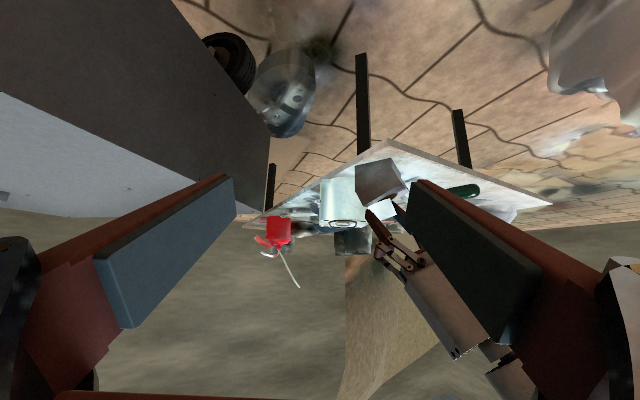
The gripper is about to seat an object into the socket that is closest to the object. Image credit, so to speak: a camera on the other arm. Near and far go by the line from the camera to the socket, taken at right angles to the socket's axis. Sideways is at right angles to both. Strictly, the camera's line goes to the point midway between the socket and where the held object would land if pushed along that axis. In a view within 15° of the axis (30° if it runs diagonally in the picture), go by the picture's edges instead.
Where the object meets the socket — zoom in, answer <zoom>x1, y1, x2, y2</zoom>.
<zoom>350, 150, 450, 250</zoom>
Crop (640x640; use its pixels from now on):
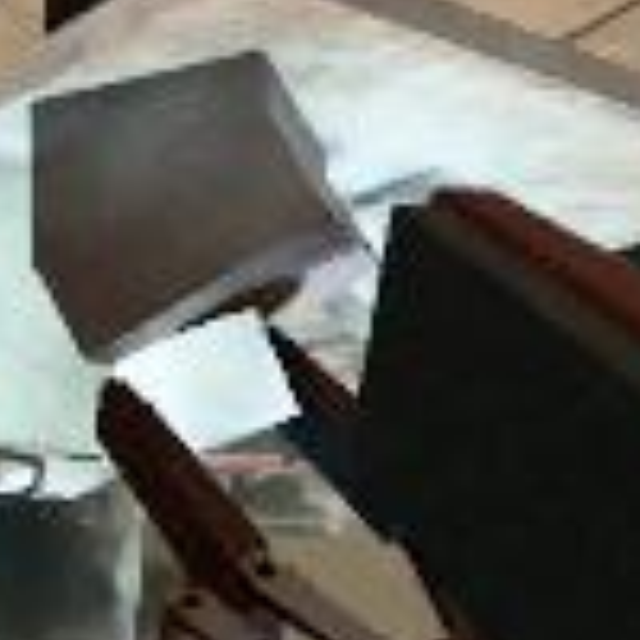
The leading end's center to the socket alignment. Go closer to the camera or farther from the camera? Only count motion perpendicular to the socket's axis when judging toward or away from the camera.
farther
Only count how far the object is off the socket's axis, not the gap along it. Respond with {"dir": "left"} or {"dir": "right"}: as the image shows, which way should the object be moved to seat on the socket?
{"dir": "right"}
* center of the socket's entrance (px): (227, 322)
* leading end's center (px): (182, 339)
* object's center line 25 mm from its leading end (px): (222, 432)
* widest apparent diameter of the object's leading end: 154 px
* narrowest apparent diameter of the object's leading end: 13 px
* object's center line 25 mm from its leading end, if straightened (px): (232, 426)
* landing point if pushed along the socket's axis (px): (175, 325)
